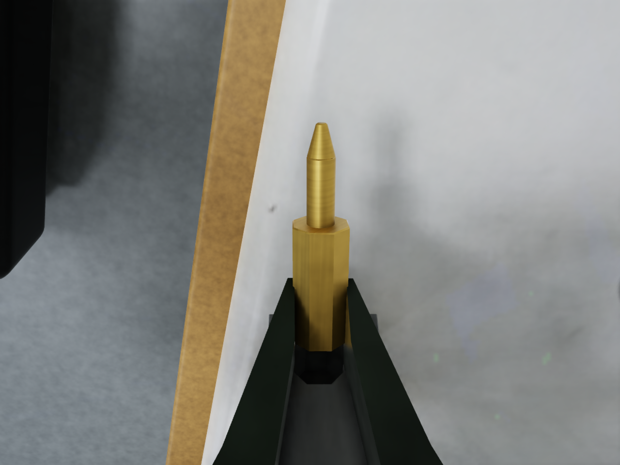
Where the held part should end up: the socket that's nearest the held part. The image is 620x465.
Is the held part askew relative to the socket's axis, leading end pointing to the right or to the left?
Right

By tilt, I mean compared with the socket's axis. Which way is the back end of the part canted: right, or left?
It's canted left.

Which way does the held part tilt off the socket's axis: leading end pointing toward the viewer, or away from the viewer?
Toward

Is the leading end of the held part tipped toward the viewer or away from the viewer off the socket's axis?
Toward

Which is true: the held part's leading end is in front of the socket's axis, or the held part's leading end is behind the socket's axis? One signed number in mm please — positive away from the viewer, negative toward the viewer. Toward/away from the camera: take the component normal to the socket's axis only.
+2.9

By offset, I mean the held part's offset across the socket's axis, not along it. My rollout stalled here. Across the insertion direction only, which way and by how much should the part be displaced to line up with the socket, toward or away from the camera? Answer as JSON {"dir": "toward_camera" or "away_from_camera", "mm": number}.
{"dir": "toward_camera", "mm": 2.9}
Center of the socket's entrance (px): (318, 357)
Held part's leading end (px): (319, 337)
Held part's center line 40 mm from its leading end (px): (321, 168)
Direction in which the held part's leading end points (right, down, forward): [0.00, 0.94, 0.35]
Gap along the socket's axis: 4.0 mm
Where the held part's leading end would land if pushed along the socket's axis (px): (318, 346)
